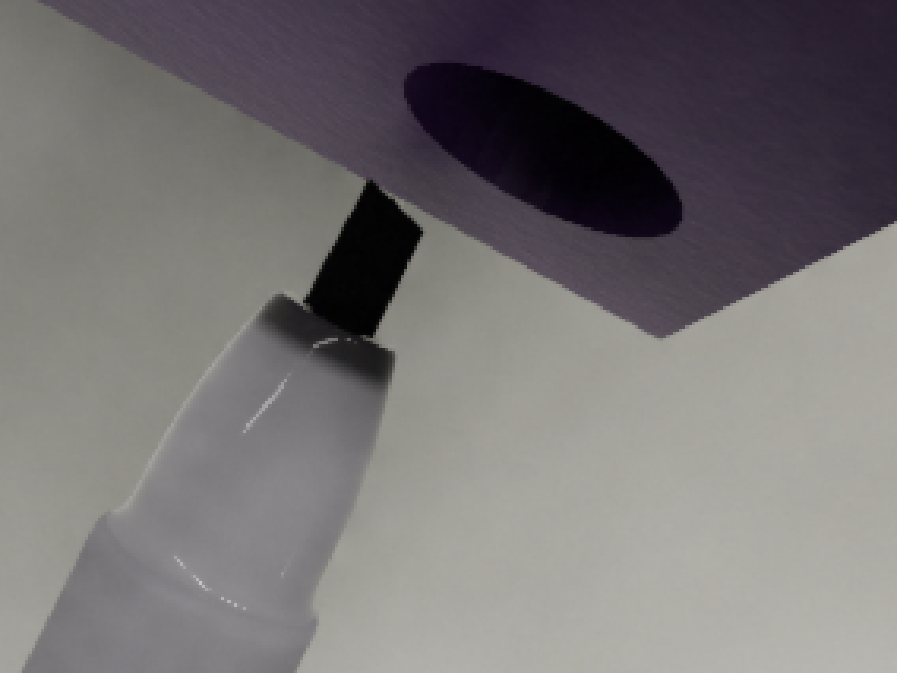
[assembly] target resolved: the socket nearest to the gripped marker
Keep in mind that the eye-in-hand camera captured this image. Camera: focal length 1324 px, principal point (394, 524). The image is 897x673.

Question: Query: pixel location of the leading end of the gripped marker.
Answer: (401, 195)
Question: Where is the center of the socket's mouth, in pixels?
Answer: (540, 156)
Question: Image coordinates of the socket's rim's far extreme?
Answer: (513, 196)
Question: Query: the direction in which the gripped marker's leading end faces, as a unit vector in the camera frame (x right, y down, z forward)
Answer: [0.46, -0.86, -0.21]
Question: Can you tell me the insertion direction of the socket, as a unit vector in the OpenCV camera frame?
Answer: [0.46, -0.89, 0.06]
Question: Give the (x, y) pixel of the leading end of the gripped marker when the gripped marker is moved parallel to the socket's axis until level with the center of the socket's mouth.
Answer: (416, 166)
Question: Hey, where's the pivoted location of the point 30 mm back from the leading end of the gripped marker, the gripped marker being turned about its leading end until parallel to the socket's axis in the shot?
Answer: (175, 629)
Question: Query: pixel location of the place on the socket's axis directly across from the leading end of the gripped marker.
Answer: (523, 189)
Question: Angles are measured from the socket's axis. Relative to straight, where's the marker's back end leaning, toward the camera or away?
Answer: It's leaning away from the camera.
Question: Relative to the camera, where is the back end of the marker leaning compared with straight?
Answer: Away from the camera
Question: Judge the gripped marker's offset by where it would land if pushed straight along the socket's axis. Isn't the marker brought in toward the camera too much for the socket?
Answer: No
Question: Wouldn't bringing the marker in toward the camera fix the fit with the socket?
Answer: Yes
